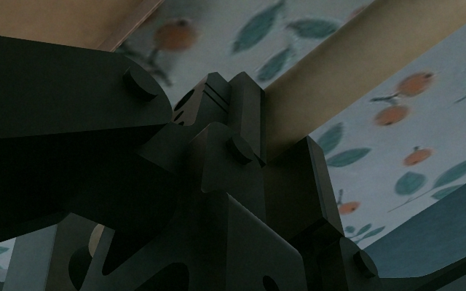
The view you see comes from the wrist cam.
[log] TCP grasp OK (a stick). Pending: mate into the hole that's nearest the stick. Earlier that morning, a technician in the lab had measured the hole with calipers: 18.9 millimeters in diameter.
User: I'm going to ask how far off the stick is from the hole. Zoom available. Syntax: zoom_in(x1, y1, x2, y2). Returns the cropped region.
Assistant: zoom_in(50, 181, 160, 291)
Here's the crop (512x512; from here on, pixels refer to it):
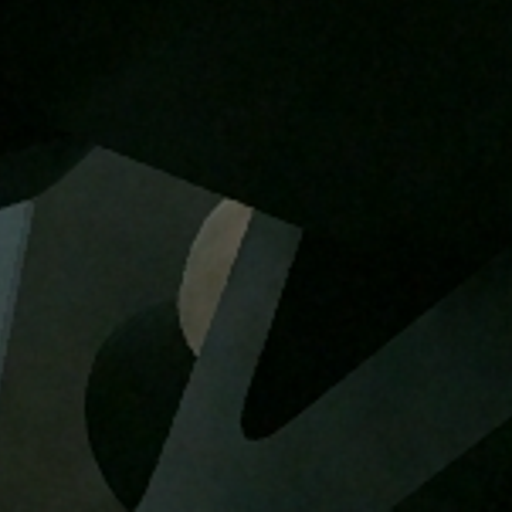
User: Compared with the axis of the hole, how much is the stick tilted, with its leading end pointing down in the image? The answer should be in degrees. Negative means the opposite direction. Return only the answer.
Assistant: -1
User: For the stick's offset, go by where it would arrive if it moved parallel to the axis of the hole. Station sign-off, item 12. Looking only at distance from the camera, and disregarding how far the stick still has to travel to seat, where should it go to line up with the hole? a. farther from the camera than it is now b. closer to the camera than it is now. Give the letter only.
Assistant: b
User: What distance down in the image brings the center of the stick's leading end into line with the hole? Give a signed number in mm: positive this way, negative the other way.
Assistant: 4
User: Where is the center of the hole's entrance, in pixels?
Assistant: (211, 426)
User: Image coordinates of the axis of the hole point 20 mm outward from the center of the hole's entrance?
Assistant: (384, 294)
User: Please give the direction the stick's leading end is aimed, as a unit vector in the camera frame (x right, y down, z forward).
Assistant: [-0.70, 0.54, 0.47]
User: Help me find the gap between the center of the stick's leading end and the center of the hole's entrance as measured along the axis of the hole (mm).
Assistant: 5 mm
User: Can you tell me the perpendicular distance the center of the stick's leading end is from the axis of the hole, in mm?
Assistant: 5 mm
